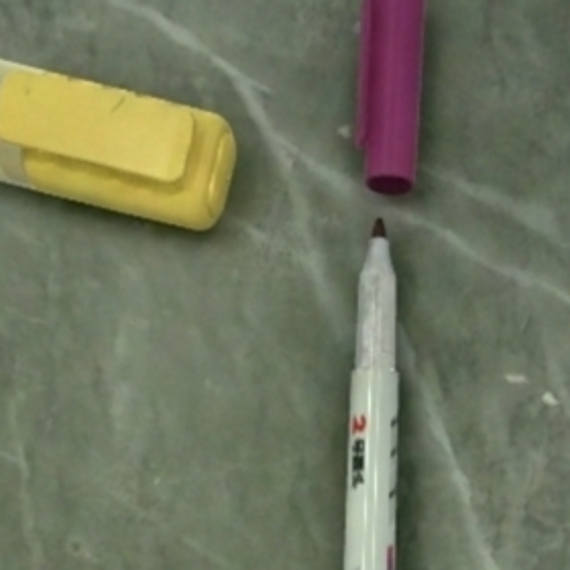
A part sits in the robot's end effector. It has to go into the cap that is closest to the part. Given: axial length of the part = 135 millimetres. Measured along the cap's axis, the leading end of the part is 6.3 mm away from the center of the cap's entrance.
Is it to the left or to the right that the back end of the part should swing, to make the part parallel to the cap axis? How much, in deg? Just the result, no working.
left, 1°
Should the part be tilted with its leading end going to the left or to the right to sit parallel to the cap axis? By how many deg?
right, 1°
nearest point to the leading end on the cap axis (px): (388, 214)
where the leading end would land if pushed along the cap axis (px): (380, 188)
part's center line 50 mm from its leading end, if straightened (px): (369, 444)
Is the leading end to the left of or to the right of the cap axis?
left
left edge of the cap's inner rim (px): (368, 183)
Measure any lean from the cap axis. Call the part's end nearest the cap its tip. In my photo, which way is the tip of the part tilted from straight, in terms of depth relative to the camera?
Away from the camera
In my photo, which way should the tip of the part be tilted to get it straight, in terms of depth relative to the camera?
Toward the camera
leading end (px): (379, 217)
